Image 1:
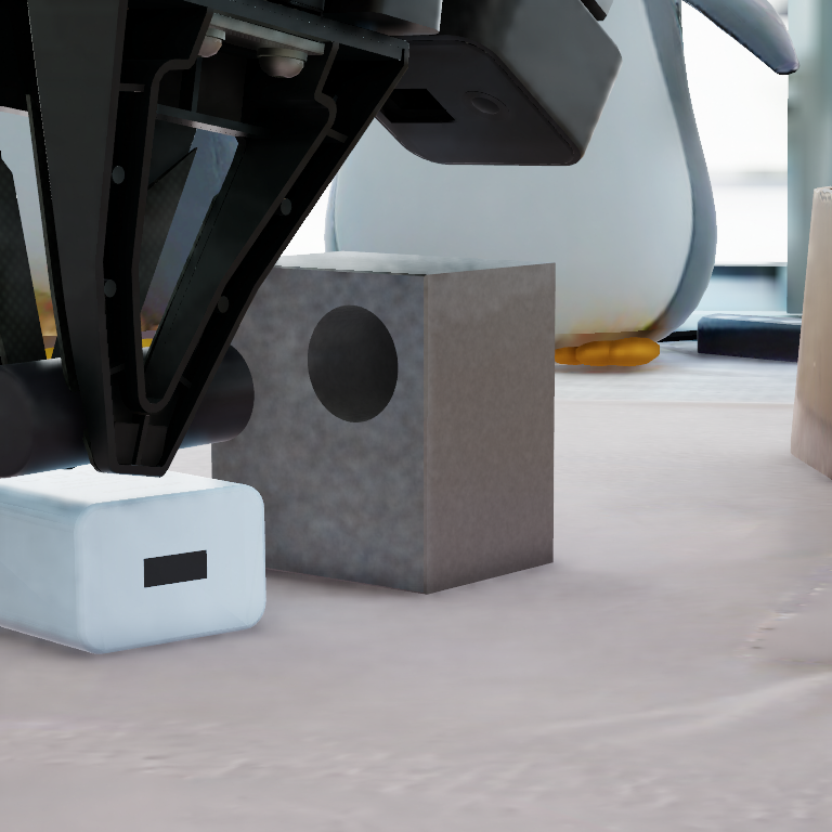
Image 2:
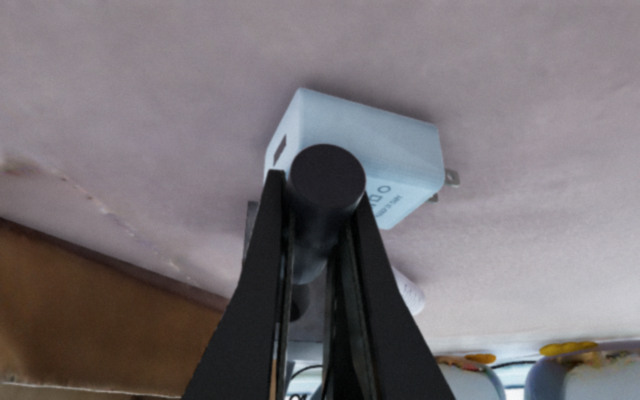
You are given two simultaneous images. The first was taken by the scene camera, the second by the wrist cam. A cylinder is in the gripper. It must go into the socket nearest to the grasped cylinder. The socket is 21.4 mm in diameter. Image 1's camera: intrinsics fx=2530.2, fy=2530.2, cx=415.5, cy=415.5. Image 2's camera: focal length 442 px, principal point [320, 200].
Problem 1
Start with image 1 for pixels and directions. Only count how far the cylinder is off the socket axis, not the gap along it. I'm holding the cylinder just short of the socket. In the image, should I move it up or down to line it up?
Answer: up
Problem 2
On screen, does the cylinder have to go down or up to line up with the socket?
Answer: Up
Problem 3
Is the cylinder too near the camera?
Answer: No
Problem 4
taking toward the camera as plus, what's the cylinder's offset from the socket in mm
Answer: -1 mm
